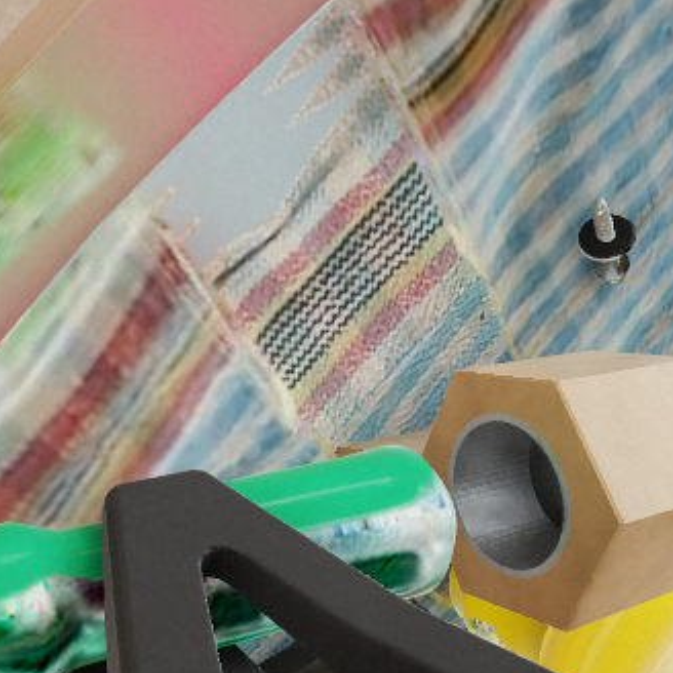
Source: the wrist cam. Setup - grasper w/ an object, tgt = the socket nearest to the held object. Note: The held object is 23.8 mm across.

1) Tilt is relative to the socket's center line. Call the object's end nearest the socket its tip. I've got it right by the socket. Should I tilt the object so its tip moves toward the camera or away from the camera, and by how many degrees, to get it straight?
Tip toward the camera, 3.2°
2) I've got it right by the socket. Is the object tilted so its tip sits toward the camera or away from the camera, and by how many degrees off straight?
Tip away from the camera, 3.2°
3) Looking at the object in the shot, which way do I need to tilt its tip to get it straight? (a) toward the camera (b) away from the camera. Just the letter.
a
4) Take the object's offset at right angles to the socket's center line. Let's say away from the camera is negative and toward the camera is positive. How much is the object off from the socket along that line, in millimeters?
+8 mm
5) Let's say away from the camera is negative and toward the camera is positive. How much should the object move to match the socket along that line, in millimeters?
-8 mm
